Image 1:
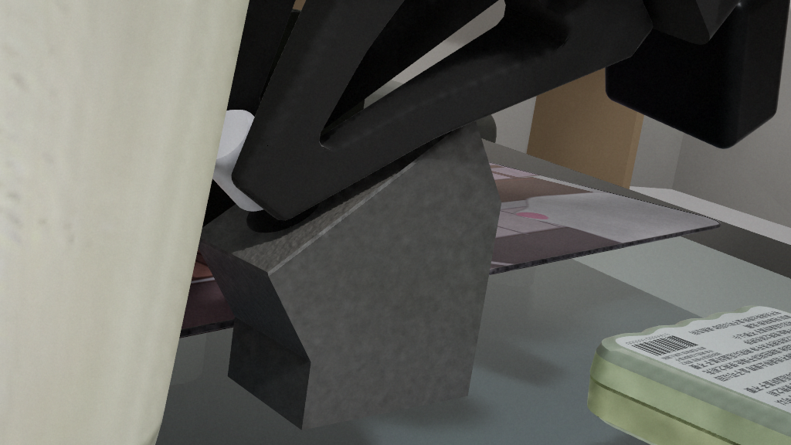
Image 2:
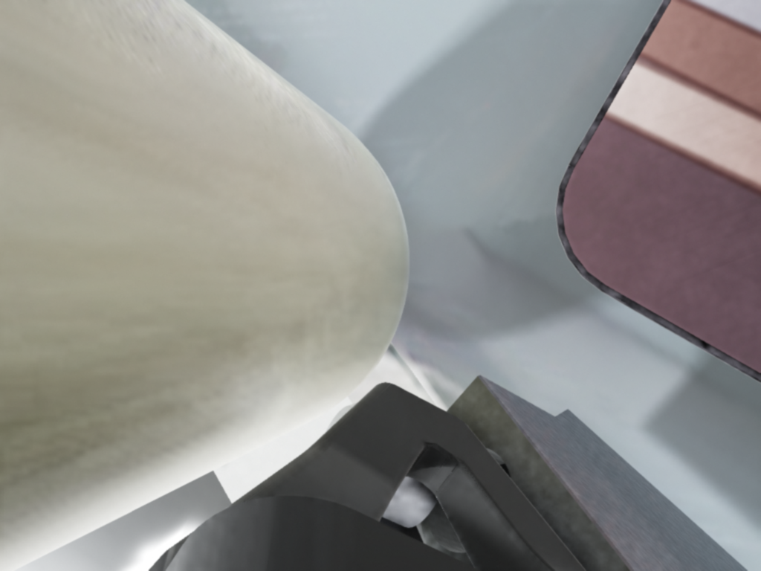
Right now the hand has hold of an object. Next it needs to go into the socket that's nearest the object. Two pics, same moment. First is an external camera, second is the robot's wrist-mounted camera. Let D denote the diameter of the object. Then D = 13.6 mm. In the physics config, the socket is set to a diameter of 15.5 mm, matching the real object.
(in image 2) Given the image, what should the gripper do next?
Tilt the object's back end 21 deg toward the viewer, pivoting on its leading end. Shift the object 2.0 mm toward the viewer. Then push it straight in.
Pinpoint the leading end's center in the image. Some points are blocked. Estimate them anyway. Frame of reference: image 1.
[264, 180]
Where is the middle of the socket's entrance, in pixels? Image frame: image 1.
[283, 208]
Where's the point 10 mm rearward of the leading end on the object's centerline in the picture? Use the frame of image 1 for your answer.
[234, 149]
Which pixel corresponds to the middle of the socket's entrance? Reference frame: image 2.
[467, 498]
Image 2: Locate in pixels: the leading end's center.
[423, 481]
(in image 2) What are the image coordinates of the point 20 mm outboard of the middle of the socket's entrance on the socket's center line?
[373, 459]
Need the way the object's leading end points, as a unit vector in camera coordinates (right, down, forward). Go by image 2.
[0.85, 0.43, 0.31]
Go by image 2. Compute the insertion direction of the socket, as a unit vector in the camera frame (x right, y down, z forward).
[0.68, 0.40, 0.62]
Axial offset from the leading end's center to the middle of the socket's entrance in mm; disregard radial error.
7.8 mm
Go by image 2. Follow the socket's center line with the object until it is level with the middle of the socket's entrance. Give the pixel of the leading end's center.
[457, 495]
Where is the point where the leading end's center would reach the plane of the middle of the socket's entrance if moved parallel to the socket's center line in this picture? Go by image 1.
[280, 214]
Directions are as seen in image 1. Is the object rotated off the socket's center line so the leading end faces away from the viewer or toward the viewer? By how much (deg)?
16 deg away
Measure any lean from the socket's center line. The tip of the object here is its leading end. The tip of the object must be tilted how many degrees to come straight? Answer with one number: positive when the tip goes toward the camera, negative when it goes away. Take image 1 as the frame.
+16°
